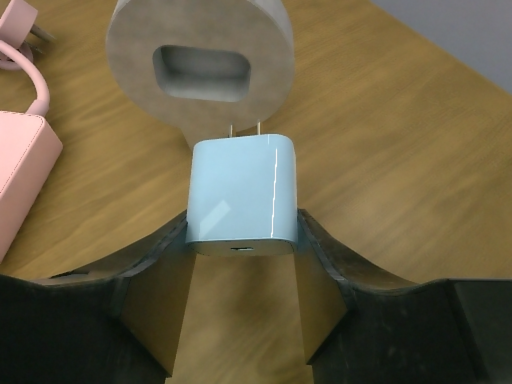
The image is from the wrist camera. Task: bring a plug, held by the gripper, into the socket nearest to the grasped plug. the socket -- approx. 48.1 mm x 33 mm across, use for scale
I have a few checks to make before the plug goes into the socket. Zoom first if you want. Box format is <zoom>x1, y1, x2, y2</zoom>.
<zoom>90, 0, 400, 310</zoom>
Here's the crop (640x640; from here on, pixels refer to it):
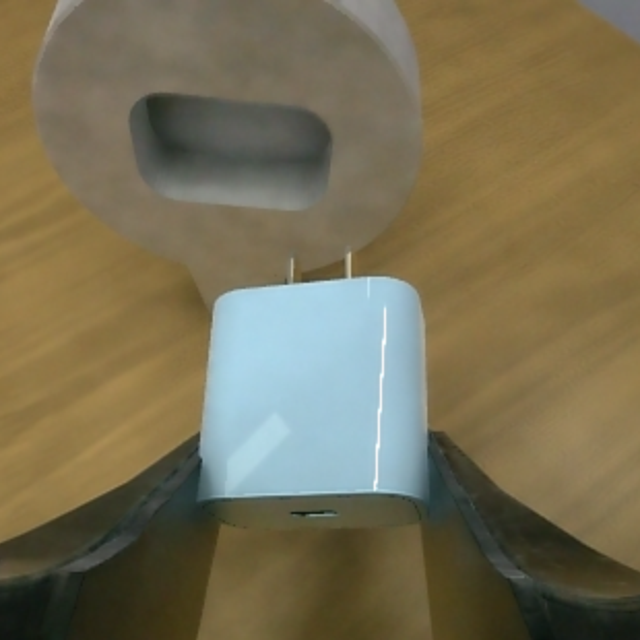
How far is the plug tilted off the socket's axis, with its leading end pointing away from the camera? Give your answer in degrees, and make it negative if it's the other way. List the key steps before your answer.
If it were straight, the plug would be seen about 49° from end-on
It's seen about 56° from end-on
Its rear end leans 56 - 49 = 7° farther from the camera, so its leading end points closer to the camera
Answer: -7
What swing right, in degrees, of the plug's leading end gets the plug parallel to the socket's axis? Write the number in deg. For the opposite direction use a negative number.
+1
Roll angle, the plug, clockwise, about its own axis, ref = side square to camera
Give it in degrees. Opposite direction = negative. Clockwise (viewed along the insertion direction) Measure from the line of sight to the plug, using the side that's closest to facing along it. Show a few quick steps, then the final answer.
Across its leading end, its midline runs from (292, 256) to (354, 249)
Square to the camera, that would run from (290, 251) to (355, 254)
So it's rolled about 15° counterclockwise
Answer: -15
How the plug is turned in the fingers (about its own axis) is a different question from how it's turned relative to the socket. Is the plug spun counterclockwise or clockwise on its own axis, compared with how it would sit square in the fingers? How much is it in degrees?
11° counterclockwise
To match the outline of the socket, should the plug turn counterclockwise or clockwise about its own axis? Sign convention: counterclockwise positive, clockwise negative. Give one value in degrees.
-18
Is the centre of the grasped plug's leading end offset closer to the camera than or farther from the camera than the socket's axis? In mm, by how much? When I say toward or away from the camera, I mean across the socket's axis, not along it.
5.1 mm closer
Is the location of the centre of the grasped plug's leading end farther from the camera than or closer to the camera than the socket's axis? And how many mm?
5.1 mm closer
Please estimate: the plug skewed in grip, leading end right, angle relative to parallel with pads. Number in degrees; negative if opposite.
0
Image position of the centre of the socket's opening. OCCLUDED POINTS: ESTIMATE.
(232, 156)
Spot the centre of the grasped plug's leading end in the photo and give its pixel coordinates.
(323, 252)
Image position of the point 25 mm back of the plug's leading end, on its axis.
(319, 354)
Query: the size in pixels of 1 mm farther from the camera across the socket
3.2
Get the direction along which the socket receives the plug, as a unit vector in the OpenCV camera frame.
[0.02, -0.87, 0.49]
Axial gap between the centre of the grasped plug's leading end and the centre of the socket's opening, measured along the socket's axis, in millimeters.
31.6 mm
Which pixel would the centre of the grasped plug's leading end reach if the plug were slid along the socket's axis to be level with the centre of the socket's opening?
(327, 153)
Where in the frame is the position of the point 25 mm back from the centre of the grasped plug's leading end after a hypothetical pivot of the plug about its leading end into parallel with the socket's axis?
(318, 347)
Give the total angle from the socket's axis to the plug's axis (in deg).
7
